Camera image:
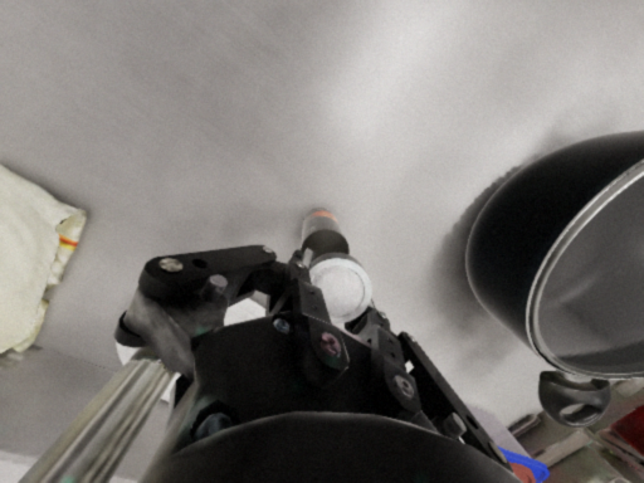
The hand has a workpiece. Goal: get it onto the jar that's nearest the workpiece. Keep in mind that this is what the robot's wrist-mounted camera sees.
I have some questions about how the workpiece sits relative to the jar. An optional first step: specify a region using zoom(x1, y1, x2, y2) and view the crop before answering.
zoom(250, 230, 380, 360)
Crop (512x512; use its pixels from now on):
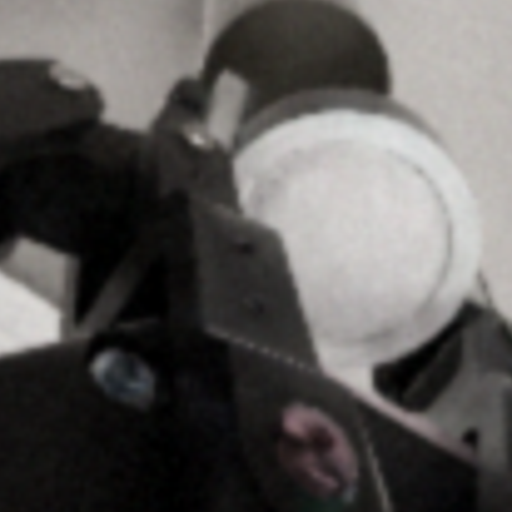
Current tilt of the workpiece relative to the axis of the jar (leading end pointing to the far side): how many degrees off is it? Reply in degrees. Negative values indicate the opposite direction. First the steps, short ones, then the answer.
If it were straight, the workpiece would be seen about 32° from end-on
It's seen about 24° from end-on
Its back end leans 32 - 24 = 8° to the near side, so its leading end points to the far side
Answer: 8
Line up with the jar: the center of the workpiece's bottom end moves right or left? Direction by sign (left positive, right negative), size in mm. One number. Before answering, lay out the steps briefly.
Leading end at [336, 209], jar at [295, 89]
Gap along the axis ≈ 44.9 mm
Pushed straight on, it lands at [310, 95]
Its miss has a component of 13.4 px right
Scale that way ≈ 4.8 px/mm
Offset = 13.4 / 4.8 = 2.8 mm
Answer: 2.8
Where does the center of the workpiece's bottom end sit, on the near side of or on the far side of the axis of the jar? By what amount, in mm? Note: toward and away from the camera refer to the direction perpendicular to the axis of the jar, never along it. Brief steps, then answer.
Leading end at [336, 209], jar at [295, 89]
Gap along the axis ≈ 44.9 mm
Pushed straight on, it lands at [310, 95]
Its miss has a component of 9.2 px to the far side
Scale that way ≈ 4.39 px/mm
Offset = 9.2 / 4.39 = 2.1 mm
Answer: far side, 2.1 mm
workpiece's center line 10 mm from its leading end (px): [340, 238]
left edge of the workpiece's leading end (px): [211, 232]
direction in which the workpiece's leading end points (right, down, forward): [0.01, -0.22, 0.97]
